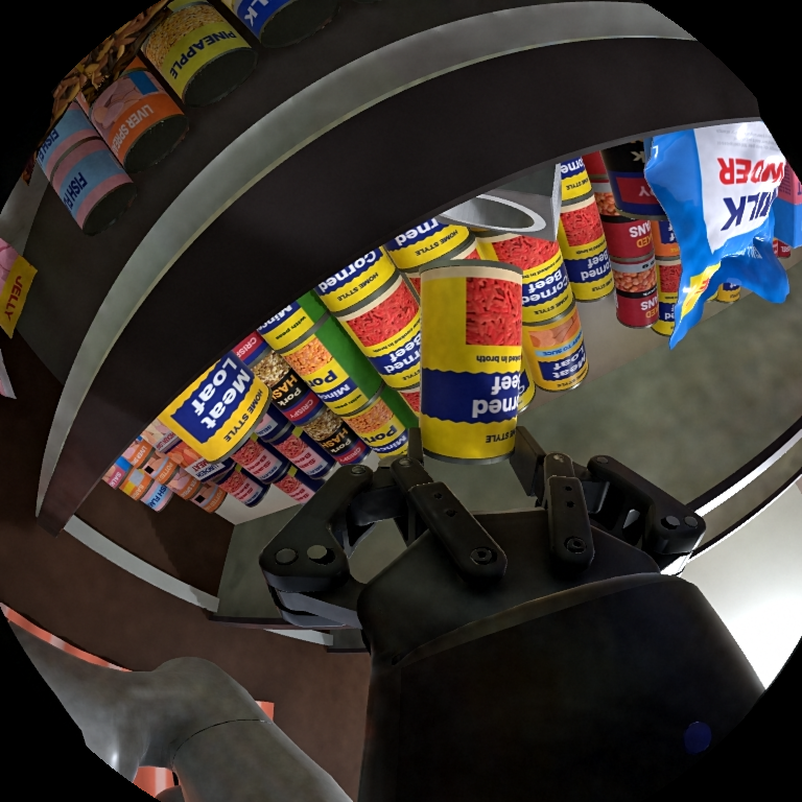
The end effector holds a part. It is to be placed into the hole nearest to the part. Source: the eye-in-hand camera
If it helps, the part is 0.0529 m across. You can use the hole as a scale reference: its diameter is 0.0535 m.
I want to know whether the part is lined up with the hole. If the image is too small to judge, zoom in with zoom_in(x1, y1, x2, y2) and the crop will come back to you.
zoom_in(290, 110, 660, 480)
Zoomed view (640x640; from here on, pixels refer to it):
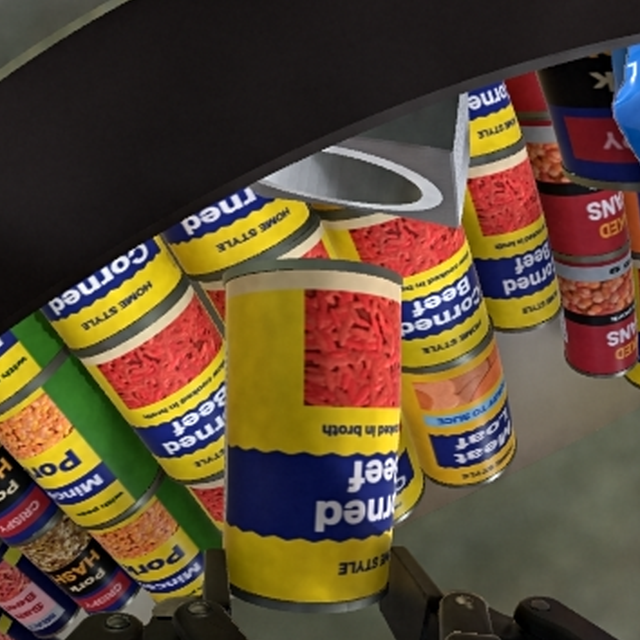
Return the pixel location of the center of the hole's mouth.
(332, 178)
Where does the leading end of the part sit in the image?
(313, 278)
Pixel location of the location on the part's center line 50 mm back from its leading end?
(311, 445)
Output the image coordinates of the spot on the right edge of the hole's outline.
(420, 199)
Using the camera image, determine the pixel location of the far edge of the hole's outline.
(329, 197)
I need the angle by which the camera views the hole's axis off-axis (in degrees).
75.2°
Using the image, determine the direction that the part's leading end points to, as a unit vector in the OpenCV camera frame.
[0.00, -0.98, -0.21]
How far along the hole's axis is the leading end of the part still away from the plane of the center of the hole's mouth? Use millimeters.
31.6 mm
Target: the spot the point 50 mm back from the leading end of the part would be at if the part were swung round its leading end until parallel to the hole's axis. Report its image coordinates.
(281, 438)
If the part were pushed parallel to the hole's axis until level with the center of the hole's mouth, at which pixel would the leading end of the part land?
(330, 178)
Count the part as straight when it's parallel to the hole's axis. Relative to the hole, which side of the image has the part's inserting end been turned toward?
Left
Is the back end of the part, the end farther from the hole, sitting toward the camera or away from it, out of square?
Toward the camera
